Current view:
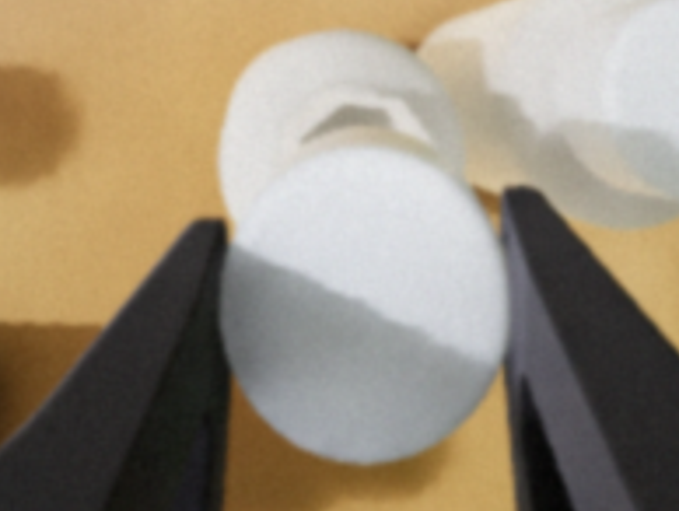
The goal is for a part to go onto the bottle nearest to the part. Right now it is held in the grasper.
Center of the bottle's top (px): [362, 173]
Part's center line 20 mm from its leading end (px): [366, 296]
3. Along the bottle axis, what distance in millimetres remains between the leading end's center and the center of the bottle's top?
Can't tell exactly from nearly end-on: roughly 14 to 31 mm. A look from the side would settle it.
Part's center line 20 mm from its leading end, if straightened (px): [389, 294]
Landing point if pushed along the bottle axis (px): [345, 221]
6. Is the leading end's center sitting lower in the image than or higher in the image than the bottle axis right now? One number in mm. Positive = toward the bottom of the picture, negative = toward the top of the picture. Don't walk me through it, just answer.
5.5
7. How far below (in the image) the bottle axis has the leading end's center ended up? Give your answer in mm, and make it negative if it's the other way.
5.5
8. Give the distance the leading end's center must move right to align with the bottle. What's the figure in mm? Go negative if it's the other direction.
2.1
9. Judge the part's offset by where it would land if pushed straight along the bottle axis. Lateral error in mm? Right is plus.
-2.1 mm
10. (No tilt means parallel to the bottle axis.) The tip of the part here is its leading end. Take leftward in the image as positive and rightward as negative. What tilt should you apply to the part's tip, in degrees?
6°
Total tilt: 6°
